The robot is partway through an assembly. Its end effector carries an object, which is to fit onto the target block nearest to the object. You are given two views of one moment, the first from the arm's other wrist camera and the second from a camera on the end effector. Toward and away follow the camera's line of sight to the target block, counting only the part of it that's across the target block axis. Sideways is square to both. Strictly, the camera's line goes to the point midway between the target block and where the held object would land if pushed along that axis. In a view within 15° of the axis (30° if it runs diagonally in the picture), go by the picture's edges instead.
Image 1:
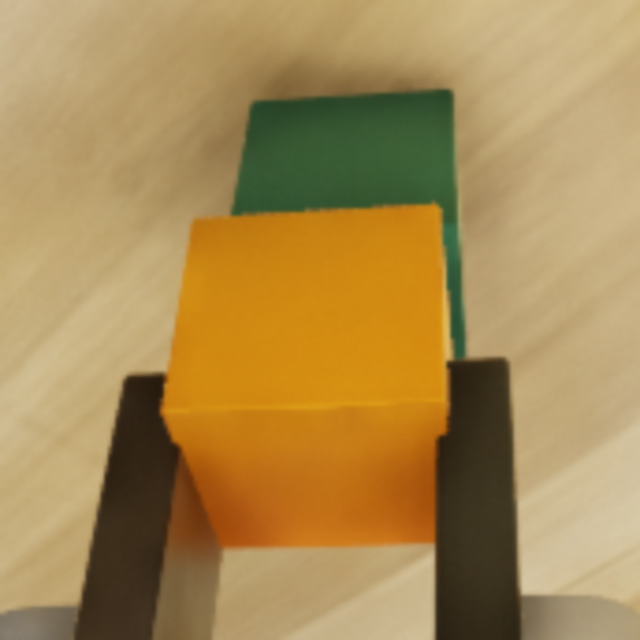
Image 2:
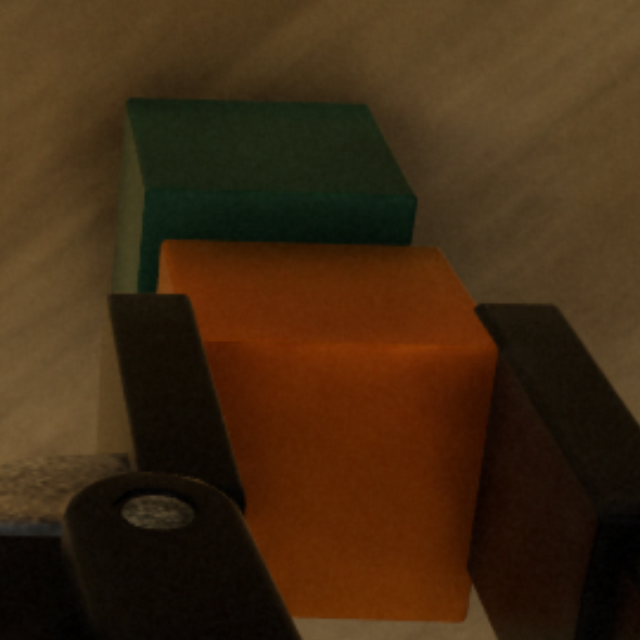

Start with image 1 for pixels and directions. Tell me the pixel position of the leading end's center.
(328, 290)

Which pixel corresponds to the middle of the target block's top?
(352, 311)

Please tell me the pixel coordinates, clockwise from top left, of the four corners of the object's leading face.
(190, 215), (439, 200), (452, 356), (234, 366)

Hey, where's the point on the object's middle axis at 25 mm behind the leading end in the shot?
(318, 480)

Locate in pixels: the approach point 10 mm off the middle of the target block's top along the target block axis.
(349, 376)

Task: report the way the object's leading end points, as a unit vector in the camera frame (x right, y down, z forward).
[0.04, -0.68, 0.73]

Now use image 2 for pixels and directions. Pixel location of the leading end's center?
(287, 368)

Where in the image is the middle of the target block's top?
(268, 316)

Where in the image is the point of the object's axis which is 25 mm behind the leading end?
(331, 484)

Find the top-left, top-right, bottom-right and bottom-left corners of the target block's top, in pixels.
(144, 188), (421, 196), (384, 436), (125, 428)

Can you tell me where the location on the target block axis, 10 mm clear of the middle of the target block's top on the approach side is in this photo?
(283, 364)

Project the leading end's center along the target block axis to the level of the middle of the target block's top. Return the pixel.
(284, 361)

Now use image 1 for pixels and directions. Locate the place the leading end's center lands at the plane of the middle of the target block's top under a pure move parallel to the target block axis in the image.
(329, 281)

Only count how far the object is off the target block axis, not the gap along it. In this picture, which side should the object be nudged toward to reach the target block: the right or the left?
It should be nudged toward the right.

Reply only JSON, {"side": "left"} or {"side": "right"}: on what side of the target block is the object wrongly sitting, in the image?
{"side": "left"}

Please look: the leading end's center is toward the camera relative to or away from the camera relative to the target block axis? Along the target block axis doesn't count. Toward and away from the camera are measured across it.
Toward

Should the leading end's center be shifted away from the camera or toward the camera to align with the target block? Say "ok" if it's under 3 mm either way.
Away

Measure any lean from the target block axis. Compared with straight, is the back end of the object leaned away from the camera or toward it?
Away from the camera

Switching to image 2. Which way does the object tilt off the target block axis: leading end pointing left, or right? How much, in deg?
Left, 1°

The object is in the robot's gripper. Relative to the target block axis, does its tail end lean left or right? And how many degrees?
Right, 1°

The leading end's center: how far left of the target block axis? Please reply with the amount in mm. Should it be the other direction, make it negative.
-0.2
